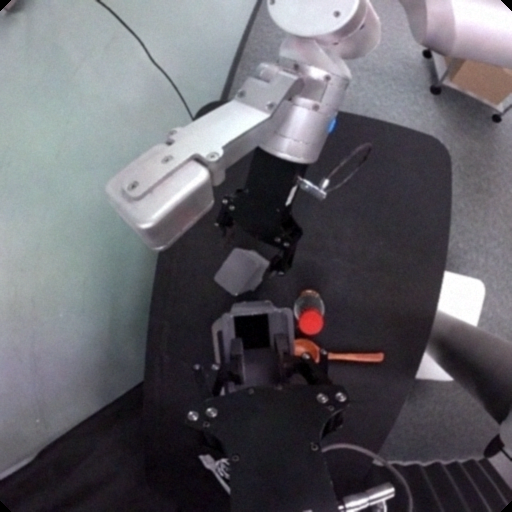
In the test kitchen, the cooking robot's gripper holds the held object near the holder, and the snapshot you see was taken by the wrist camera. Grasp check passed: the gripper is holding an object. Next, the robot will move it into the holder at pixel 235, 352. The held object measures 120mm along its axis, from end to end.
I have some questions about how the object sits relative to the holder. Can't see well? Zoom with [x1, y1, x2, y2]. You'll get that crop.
[140, 180, 350, 390]
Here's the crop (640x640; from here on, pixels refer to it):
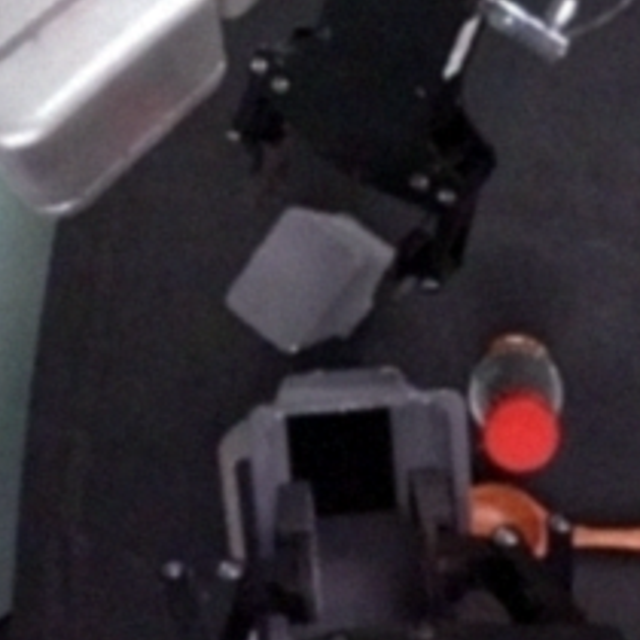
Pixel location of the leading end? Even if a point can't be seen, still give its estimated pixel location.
(339, 444)
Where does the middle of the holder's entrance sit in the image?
(290, 525)
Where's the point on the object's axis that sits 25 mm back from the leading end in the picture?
(343, 456)
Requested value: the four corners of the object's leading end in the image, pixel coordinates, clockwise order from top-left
(278, 376), (388, 367), (399, 510), (291, 519)
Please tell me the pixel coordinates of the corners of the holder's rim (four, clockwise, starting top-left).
(232, 457), (336, 456), (348, 591), (248, 588)
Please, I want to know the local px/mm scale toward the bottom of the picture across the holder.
2.1
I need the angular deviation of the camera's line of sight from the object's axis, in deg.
10
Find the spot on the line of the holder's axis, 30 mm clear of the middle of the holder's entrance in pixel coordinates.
(269, 551)
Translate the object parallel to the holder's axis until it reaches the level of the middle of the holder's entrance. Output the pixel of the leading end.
(346, 437)
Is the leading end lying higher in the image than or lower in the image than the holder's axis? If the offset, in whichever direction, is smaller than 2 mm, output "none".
higher
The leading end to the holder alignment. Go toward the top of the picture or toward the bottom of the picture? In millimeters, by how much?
41.3 mm down
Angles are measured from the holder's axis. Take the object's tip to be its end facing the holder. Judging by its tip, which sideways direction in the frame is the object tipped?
Left
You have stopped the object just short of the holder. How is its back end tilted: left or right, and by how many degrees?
Right, 15°
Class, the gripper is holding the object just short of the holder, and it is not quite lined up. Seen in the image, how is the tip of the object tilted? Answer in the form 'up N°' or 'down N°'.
down 5°
